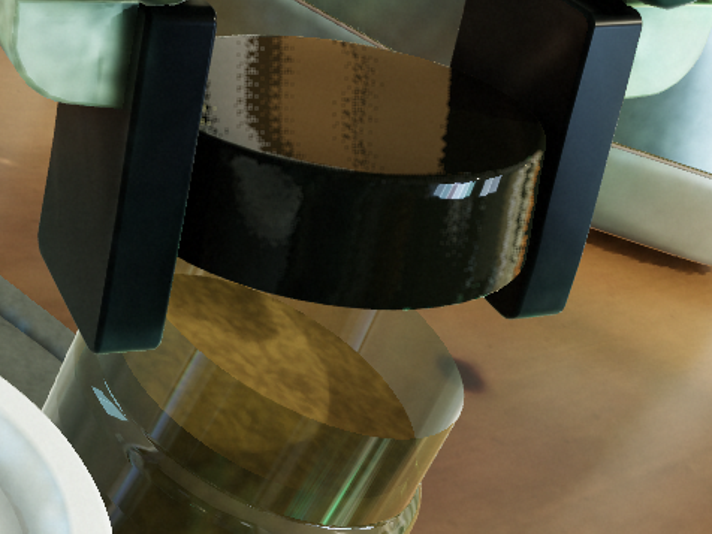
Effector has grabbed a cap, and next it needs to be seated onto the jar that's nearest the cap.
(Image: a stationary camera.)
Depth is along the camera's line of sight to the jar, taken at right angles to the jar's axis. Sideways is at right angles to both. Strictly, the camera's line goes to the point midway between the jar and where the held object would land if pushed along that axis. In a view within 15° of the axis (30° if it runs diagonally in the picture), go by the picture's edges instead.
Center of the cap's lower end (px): [320, 212]
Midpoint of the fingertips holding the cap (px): [296, 288]
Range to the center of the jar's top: 16.5 cm
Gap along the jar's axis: 21 mm
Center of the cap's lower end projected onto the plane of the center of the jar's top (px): [244, 362]
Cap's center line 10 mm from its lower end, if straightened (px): [359, 135]
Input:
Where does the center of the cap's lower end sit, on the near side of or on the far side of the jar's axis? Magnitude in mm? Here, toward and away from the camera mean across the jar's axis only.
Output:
0 mm
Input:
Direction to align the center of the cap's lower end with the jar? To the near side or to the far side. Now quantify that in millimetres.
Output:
0 mm
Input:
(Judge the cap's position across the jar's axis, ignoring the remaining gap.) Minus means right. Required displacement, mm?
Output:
-3 mm
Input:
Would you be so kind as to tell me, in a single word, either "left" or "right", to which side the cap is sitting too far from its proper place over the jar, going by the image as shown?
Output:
left
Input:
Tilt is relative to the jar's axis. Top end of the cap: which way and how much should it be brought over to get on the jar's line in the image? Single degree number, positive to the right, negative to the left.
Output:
17°
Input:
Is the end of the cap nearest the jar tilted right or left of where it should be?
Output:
right
